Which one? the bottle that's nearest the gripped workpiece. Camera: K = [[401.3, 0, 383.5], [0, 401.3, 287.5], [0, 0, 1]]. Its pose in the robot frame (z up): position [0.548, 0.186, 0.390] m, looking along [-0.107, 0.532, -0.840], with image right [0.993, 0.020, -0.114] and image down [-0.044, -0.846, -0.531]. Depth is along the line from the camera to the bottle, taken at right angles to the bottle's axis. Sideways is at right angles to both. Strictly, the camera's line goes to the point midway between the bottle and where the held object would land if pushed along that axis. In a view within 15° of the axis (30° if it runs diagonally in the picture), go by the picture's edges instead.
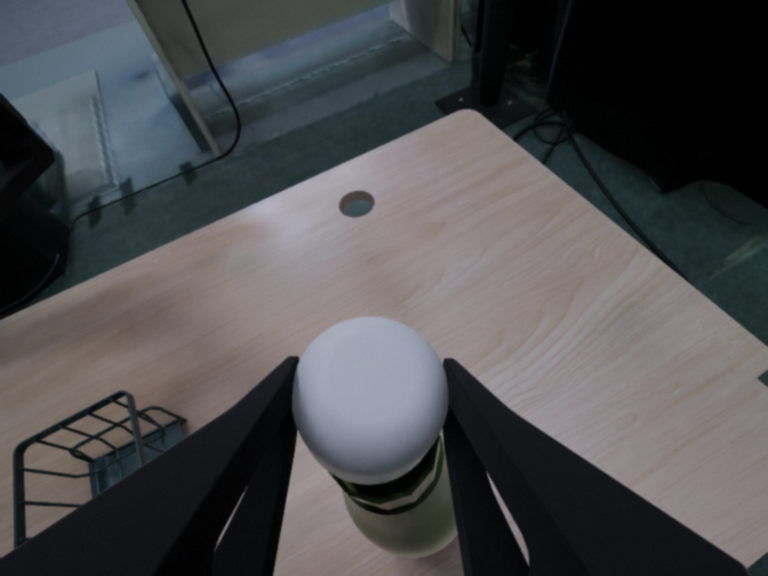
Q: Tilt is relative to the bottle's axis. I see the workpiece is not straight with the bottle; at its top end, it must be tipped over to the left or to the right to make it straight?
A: It must be tipped to the left.

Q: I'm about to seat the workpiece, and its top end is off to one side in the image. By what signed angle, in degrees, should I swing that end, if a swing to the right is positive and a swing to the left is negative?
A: -8°

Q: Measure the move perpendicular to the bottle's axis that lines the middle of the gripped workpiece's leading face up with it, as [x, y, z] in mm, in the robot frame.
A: [2.8, -7.4, 0.0]

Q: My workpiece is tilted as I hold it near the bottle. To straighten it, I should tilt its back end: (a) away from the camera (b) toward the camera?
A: a

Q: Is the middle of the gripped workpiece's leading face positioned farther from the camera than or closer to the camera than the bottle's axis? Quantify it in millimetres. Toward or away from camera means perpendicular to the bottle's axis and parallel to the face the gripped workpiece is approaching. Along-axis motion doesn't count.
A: farther, 7.8 mm

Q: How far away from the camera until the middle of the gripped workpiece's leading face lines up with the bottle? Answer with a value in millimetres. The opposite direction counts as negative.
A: -7.8

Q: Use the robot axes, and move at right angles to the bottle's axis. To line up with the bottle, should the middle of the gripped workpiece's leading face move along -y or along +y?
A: -y

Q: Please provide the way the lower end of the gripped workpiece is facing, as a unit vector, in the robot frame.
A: [-0.17, 0.01, -0.99]

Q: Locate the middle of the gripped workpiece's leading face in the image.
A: (369, 409)

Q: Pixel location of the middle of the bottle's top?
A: (379, 436)

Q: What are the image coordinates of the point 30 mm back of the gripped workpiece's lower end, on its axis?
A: (372, 377)

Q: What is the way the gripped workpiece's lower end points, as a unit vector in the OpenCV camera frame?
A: [-0.06, 0.52, 0.85]

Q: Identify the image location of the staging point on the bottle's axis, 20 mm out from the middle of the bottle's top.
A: (370, 420)

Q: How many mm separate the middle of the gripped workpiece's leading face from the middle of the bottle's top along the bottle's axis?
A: Can't tell exactly when looking along the axis: probably 1 to 16 mm. A side view would help.

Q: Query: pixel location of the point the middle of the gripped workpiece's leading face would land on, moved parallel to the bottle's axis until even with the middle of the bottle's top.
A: (371, 413)
